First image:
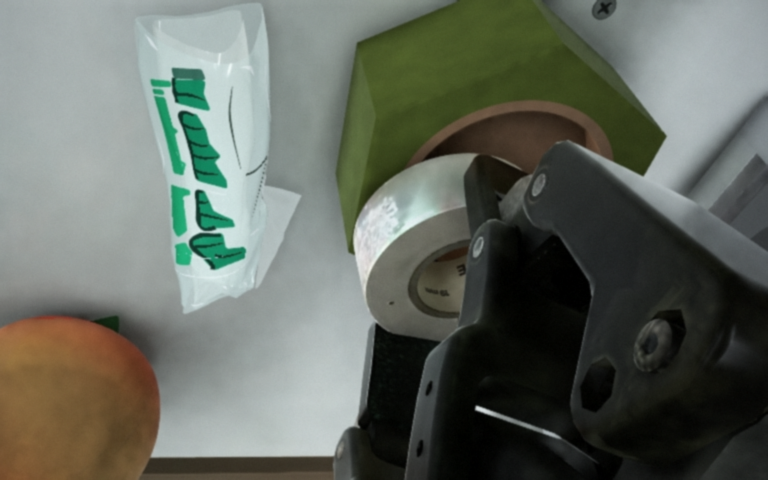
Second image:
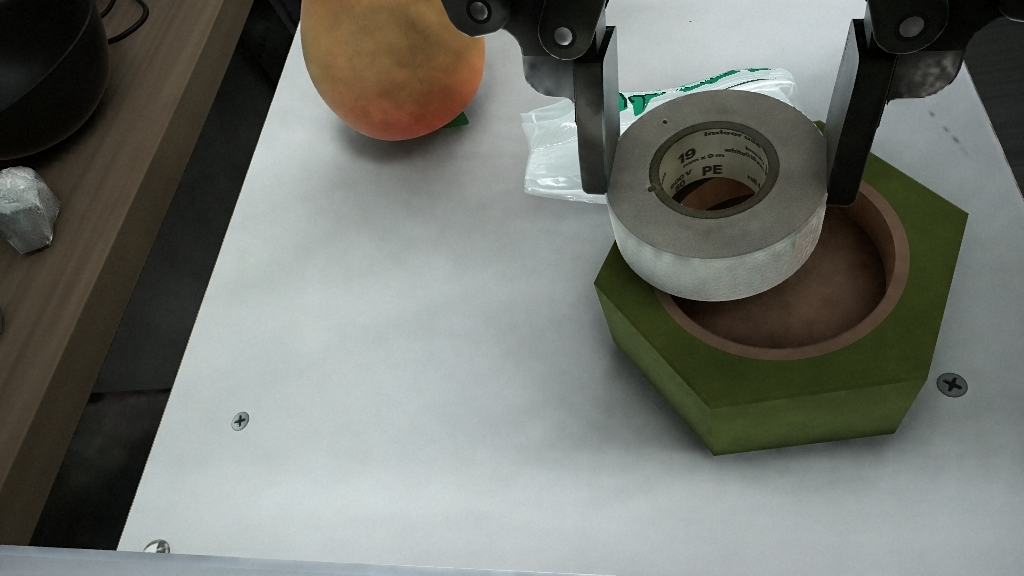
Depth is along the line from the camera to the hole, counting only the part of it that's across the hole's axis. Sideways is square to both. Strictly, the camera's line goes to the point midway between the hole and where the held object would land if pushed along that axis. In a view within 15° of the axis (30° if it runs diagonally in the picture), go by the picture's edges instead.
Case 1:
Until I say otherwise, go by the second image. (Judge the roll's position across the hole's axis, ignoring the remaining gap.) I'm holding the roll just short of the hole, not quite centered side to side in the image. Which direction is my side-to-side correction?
Rightward.

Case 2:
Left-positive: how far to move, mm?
-14.5 mm

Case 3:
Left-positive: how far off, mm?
14.5 mm

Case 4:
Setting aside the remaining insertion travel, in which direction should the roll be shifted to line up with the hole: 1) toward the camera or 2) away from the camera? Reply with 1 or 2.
1

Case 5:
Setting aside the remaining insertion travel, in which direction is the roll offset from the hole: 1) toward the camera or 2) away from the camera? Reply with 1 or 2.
2
